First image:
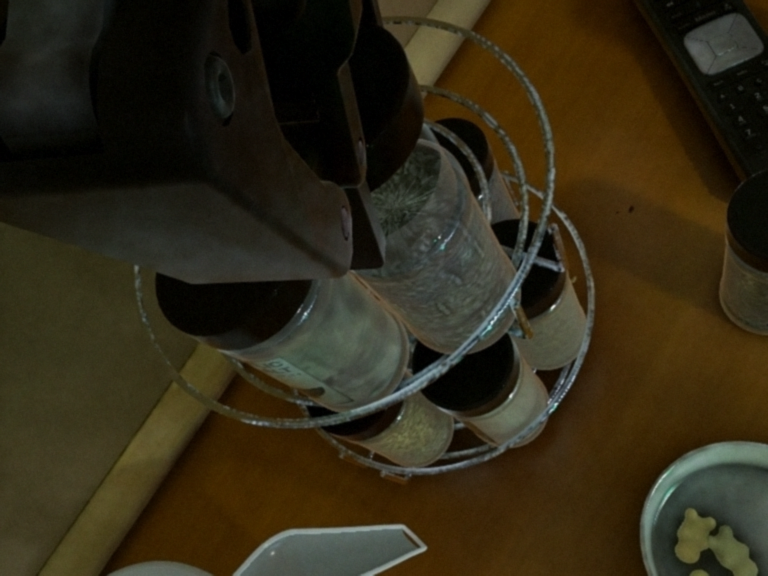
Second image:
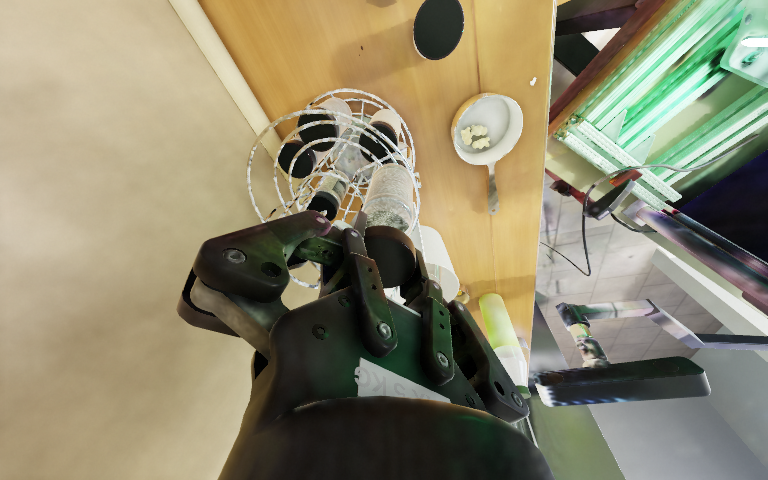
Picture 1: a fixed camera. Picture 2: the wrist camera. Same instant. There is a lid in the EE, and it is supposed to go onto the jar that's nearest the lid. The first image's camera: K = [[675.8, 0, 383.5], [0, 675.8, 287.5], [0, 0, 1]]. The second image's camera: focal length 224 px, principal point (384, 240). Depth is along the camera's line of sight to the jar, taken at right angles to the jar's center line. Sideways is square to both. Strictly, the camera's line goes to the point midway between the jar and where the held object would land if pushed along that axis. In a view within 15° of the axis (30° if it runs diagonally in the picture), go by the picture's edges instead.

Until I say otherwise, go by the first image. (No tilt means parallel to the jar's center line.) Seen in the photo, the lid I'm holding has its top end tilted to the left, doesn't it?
No
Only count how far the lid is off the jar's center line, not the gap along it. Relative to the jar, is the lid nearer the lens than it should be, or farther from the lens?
Nearer
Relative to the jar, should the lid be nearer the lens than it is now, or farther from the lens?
Farther
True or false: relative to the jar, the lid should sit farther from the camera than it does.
True
